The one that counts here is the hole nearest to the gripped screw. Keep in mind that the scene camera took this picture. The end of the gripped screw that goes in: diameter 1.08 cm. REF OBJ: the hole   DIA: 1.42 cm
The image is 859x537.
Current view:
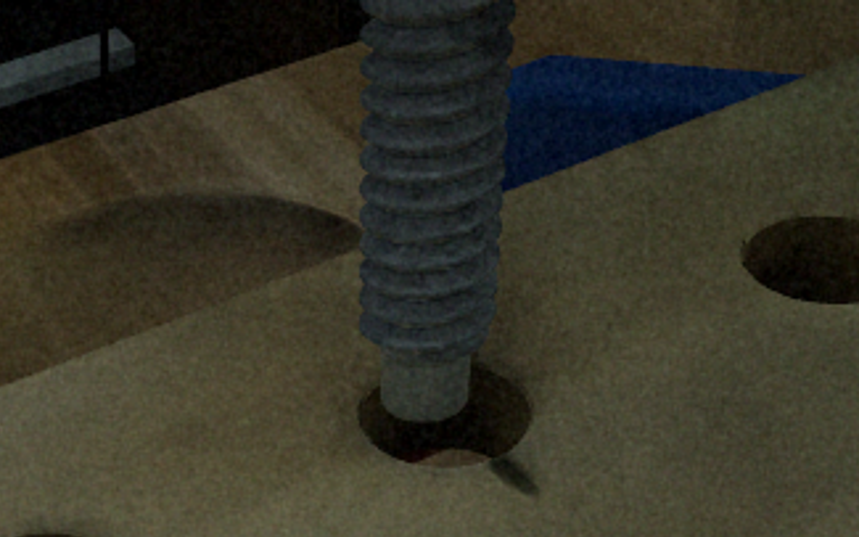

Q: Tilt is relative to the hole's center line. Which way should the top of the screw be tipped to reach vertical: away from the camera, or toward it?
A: toward
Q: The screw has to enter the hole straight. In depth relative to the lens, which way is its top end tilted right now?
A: Away from the lens
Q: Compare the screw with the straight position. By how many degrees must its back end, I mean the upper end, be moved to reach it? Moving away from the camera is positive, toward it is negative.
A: -6°
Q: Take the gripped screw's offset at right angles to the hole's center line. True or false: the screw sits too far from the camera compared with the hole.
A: False
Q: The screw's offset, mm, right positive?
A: -1.8 mm
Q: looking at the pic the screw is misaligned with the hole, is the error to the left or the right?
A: to the left
